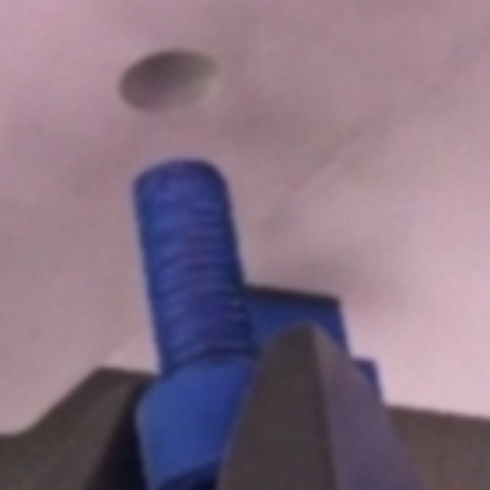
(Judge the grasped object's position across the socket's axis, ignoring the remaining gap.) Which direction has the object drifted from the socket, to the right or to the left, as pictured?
It has drifted to the left.
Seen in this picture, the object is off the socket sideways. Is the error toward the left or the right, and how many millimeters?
Toward the left, 0.7 mm
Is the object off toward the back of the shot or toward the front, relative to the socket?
Toward the back
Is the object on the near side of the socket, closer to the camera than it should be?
No
